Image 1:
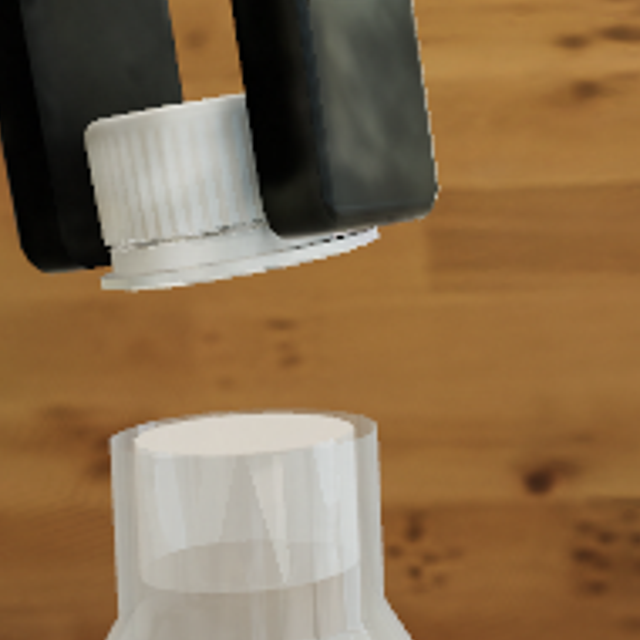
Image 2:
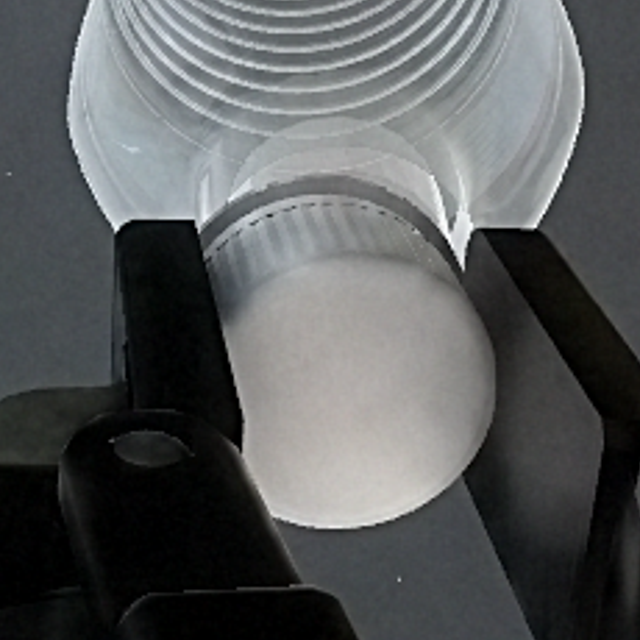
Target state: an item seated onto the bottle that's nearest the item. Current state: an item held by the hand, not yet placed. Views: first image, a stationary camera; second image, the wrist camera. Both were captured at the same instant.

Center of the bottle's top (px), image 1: (244, 432)
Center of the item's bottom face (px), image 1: (242, 266)
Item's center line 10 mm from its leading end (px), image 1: (224, 166)
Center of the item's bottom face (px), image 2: (312, 315)
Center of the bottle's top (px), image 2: (340, 271)
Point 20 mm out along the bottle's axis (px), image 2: (351, 372)
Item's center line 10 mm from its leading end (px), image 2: (332, 364)
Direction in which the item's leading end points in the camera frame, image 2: [0.00, -0.31, 0.95]
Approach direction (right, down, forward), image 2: [0.12, -0.37, 0.92]
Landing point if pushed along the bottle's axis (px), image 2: (305, 232)
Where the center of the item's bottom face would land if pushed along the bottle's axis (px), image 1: (250, 441)
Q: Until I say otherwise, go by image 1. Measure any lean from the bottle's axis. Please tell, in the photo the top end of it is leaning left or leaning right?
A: left
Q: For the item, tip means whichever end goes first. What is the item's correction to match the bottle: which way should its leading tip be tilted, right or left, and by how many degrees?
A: Left, 8 degrees
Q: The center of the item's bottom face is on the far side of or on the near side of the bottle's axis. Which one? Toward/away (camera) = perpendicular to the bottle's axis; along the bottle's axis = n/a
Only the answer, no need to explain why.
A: Near side
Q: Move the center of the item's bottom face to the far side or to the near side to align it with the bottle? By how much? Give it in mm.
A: 5 mm to the far side
